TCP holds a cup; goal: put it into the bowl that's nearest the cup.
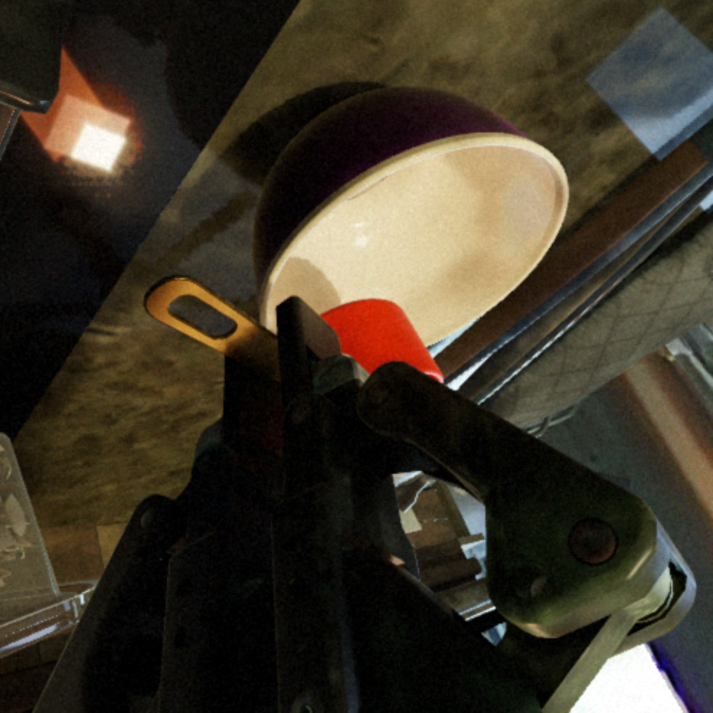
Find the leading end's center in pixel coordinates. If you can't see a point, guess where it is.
[337, 339]
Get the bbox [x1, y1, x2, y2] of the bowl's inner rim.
[268, 147, 563, 366]
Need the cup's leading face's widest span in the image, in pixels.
137
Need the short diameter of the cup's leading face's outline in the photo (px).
61
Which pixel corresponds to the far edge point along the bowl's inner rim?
[436, 340]
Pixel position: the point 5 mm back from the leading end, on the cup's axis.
[342, 350]
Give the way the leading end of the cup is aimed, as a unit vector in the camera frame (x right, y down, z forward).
[-0.40, -0.82, 0.41]
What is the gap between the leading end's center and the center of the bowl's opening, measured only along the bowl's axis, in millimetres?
3.7
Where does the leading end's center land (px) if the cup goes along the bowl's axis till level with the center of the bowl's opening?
[333, 331]
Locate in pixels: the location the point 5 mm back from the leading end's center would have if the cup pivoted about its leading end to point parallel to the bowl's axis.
[342, 350]
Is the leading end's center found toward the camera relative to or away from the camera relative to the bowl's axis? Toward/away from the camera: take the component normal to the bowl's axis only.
away
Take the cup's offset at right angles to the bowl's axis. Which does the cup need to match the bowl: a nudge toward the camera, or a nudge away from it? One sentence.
It needs a nudge toward the camera.
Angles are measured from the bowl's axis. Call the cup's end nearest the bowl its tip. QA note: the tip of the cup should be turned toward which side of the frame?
Right
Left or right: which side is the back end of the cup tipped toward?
Right
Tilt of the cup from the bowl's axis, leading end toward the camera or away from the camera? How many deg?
3 deg toward
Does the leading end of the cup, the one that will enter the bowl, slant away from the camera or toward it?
toward
